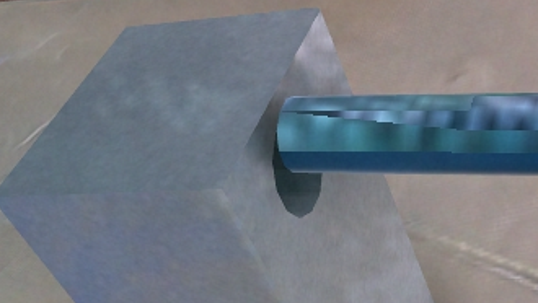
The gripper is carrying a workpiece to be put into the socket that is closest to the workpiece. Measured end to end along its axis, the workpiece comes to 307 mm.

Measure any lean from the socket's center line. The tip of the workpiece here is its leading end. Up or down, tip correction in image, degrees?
Down 2.9°
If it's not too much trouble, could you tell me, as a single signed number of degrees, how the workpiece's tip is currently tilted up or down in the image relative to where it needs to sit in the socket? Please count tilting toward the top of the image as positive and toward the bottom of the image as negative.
+2.9°
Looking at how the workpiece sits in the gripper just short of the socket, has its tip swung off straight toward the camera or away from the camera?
Its tip has swung 3.1° toward the camera.
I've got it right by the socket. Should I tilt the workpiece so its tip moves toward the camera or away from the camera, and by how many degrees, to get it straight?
Tip away from the camera, 3.1°
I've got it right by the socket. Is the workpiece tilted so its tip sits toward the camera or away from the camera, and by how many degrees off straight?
Tip toward the camera, 3.1°
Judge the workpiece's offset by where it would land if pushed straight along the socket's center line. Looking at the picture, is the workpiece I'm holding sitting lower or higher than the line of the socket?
higher
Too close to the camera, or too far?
Too close.
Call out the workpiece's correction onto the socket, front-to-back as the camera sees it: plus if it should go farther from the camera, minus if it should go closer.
+6.7 mm
